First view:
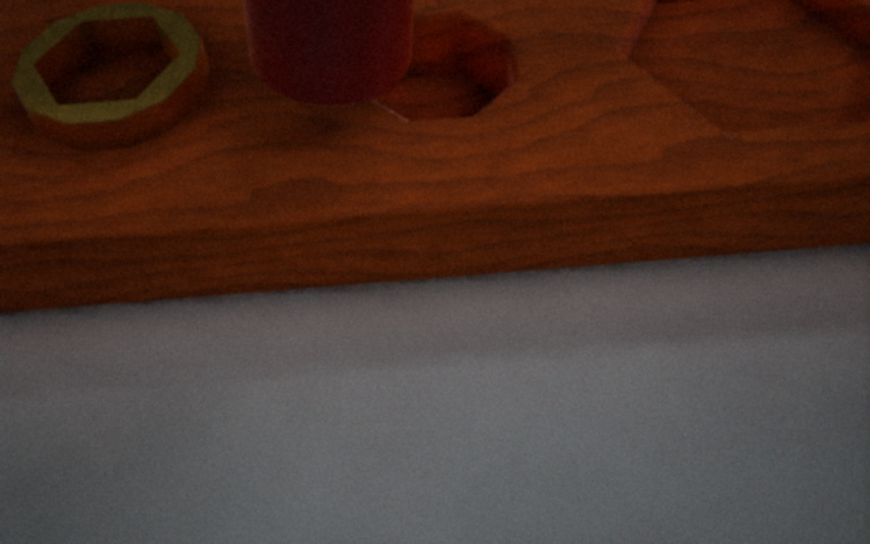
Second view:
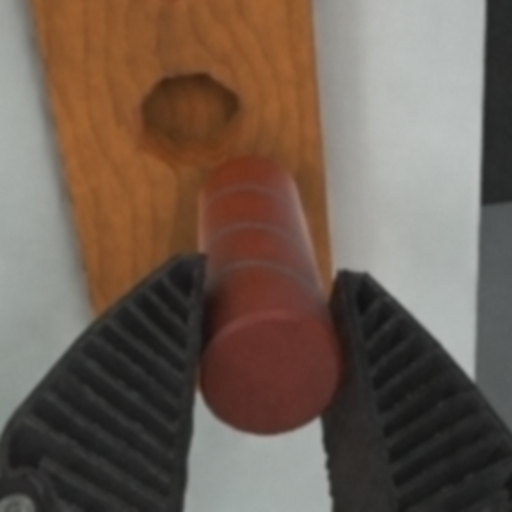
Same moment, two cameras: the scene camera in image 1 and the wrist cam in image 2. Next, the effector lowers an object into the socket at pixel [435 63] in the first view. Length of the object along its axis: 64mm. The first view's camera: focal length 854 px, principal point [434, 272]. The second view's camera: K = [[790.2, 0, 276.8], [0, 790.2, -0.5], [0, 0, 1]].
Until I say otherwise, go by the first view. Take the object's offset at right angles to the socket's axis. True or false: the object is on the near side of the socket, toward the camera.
True
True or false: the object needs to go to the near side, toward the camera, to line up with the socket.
False
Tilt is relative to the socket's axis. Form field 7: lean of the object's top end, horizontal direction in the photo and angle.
Right, 6°
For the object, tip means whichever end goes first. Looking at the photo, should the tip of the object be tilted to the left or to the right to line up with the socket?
To the right.
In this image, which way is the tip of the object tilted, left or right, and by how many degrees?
Left, 6 degrees
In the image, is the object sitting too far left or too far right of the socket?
Left
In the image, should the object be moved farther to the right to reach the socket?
Yes
